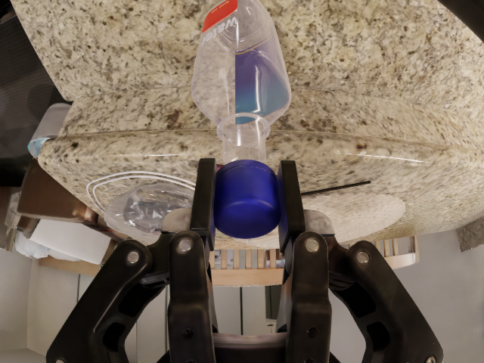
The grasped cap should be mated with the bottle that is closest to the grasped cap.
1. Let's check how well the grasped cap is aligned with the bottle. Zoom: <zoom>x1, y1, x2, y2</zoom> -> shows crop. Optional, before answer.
<zoom>140, 100, 320, 280</zoom>
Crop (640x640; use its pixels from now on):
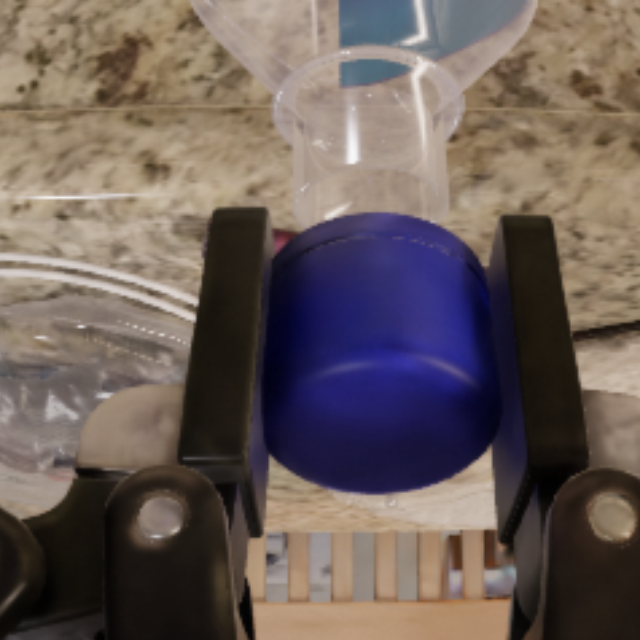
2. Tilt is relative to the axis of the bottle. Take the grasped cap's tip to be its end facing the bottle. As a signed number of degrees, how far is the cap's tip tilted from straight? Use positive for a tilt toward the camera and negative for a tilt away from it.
-17°
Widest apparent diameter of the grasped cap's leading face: 225 px
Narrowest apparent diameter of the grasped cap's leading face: 156 px
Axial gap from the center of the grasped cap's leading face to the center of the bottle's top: 22 mm
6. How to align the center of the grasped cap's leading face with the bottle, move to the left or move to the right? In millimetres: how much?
0 mm
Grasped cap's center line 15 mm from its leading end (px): (377, 383)
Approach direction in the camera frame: [-0.02, -0.89, 0.45]
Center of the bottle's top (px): (370, 207)
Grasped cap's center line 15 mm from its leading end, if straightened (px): (377, 401)
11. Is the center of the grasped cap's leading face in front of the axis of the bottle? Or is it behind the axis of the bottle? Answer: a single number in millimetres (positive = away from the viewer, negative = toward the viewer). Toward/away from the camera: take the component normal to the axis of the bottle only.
-11
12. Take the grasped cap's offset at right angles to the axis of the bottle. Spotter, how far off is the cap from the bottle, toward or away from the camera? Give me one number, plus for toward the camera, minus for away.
+11 mm
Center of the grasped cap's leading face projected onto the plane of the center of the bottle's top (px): (371, 165)
